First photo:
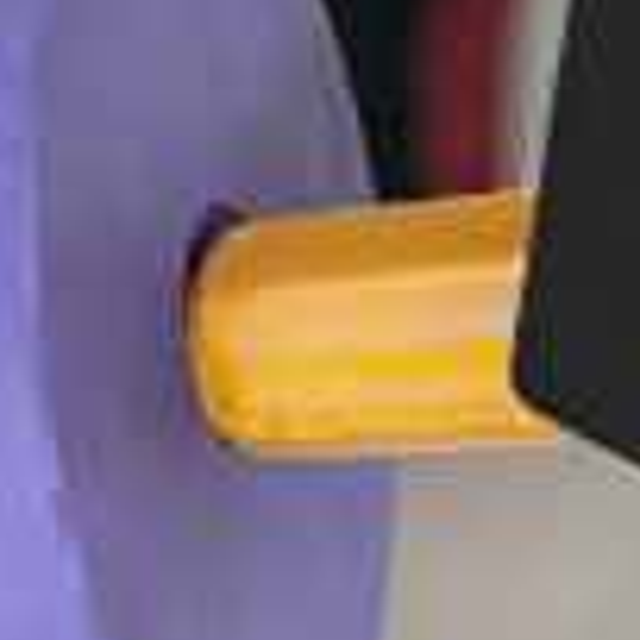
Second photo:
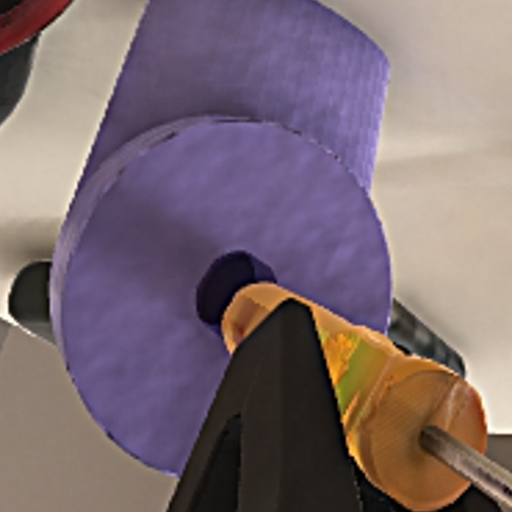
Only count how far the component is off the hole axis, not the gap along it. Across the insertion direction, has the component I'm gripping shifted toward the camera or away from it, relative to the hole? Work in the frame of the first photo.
It has shifted toward the camera.

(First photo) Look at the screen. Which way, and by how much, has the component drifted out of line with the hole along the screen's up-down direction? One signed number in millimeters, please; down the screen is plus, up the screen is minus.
+0.8 mm

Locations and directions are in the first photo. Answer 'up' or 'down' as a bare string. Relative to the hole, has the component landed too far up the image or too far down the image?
down
